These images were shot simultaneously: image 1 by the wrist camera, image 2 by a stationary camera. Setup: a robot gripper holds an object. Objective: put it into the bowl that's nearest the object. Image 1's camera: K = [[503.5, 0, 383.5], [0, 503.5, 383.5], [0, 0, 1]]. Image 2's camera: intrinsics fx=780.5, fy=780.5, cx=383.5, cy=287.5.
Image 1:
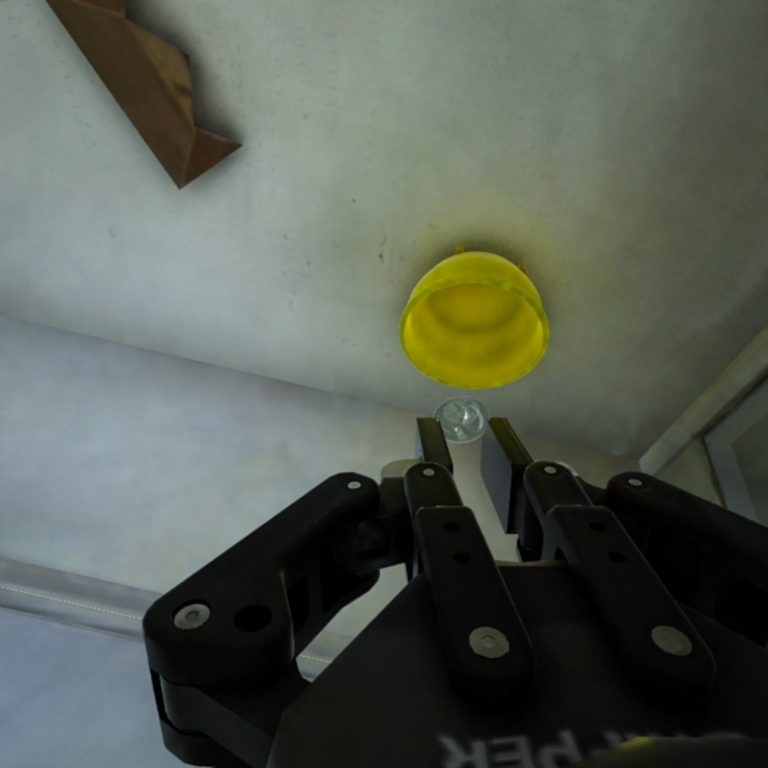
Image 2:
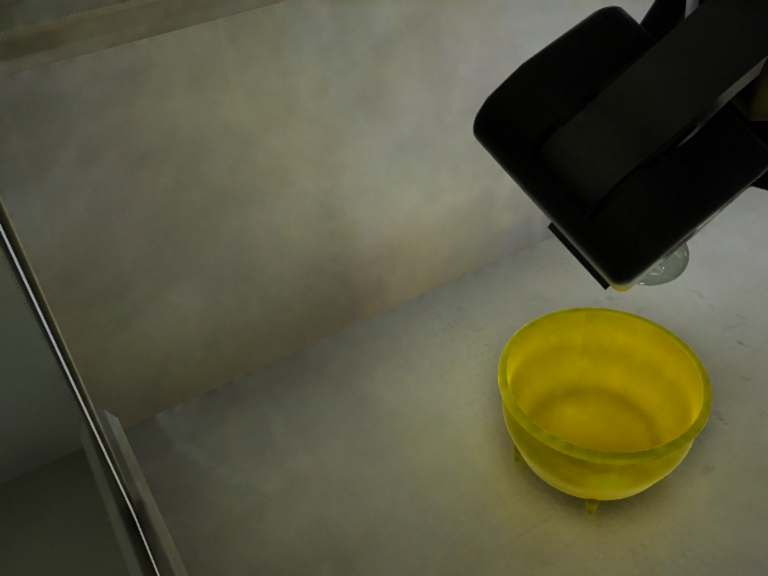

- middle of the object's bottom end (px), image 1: [460, 411]
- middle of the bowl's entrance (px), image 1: [471, 339]
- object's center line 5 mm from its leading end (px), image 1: [462, 423]
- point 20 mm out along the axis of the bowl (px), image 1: [468, 375]
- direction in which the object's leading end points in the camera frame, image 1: [-0.01, -0.71, 0.71]
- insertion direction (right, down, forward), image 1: [0.17, -0.73, 0.66]
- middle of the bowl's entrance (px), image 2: [602, 374]
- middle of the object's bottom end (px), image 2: [645, 262]
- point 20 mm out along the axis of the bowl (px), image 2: [611, 323]
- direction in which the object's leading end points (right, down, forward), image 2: [0.17, 0.65, 0.74]
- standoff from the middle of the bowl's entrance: 42 mm
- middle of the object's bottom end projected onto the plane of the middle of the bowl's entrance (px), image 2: [622, 381]
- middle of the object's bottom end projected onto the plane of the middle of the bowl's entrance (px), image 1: [467, 329]
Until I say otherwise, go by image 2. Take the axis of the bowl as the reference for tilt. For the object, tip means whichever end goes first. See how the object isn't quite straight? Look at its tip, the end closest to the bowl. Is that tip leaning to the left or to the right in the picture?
Right
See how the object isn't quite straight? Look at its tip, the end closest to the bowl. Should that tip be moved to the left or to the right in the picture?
Left
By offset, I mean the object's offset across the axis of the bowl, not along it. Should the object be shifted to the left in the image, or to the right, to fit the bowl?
It should be shifted to the left.
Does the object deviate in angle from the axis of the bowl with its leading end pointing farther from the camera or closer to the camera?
farther
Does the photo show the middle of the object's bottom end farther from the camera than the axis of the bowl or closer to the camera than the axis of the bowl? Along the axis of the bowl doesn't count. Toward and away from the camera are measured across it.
closer
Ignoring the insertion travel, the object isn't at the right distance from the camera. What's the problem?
It's too close to the camera.
